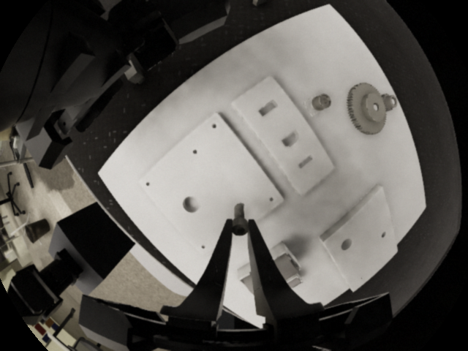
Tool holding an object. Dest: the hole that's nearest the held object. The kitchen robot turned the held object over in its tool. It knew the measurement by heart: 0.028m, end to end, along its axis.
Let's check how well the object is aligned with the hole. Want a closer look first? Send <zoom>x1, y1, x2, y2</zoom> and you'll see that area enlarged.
<zoom>190, 140, 290, 240</zoom>
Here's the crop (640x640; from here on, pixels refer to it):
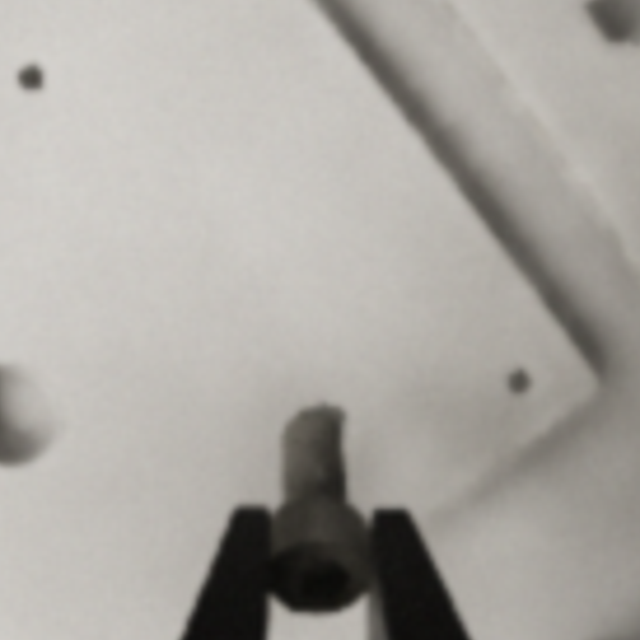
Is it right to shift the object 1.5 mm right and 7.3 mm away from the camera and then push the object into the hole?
Not yet. Tilt the object's tail end 16° towards the camera, pivoting on its leading end. Then make that move, and push it straight in.
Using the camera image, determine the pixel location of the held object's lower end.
(311, 434)
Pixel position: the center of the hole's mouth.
(321, 430)
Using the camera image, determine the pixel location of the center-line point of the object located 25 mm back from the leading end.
(318, 559)
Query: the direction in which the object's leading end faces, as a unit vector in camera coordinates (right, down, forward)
[-0.01, -0.45, 0.89]
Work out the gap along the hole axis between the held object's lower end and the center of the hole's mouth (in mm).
20.1 mm
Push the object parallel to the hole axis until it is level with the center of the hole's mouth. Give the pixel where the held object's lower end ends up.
(307, 387)
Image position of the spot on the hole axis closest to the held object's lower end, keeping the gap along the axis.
(326, 481)
